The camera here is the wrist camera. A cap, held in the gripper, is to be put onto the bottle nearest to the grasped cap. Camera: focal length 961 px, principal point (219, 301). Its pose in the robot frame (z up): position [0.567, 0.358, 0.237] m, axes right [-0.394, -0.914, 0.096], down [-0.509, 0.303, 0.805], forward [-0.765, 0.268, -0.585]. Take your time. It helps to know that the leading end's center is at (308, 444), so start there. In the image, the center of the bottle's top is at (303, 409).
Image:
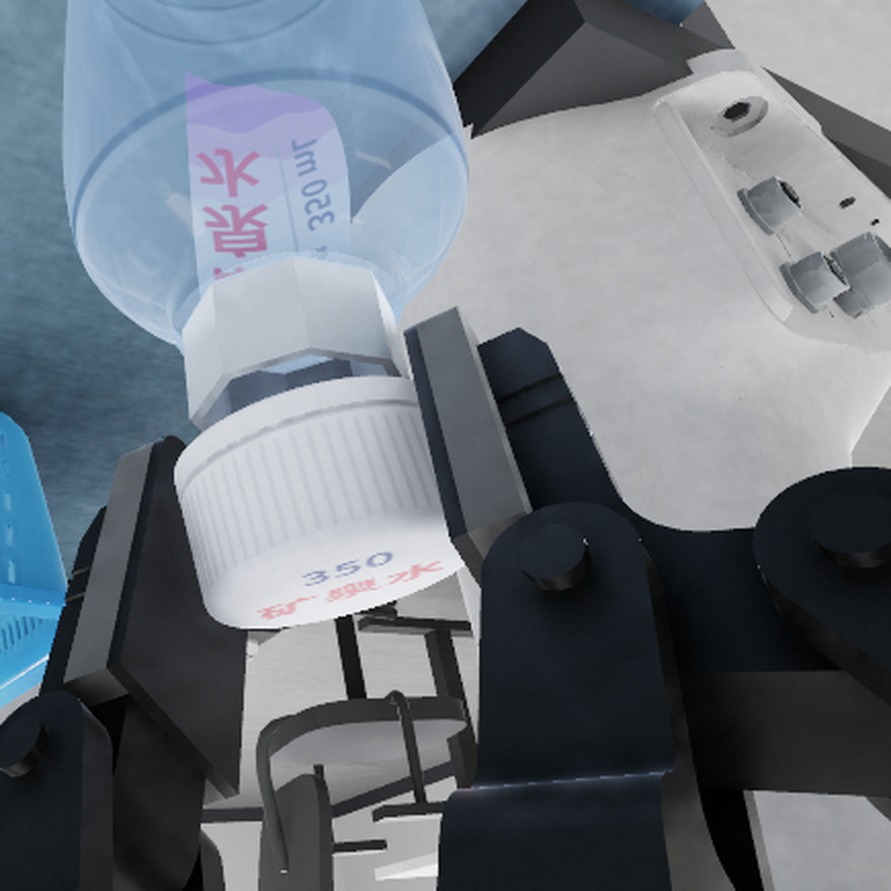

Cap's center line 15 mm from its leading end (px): (345, 566)
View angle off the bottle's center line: 61°
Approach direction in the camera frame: [-0.10, -0.81, 0.59]
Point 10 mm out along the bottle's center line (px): (315, 484)
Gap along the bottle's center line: 5 mm
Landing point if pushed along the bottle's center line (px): (302, 408)

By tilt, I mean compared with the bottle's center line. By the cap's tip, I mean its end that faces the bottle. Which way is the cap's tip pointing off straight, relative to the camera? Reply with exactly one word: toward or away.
toward

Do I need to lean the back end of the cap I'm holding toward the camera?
Yes.

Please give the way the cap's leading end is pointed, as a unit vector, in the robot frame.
[0.11, 0.10, -0.99]

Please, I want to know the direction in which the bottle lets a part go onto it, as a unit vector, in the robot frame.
[0.00, 0.00, -1.00]

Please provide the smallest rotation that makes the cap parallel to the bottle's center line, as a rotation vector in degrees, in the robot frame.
[-6, 6, 0]

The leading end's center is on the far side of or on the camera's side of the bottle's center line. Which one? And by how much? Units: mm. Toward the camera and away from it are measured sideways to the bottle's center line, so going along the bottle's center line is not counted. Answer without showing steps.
0 mm

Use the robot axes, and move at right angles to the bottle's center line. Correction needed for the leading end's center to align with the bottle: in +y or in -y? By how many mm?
0 mm
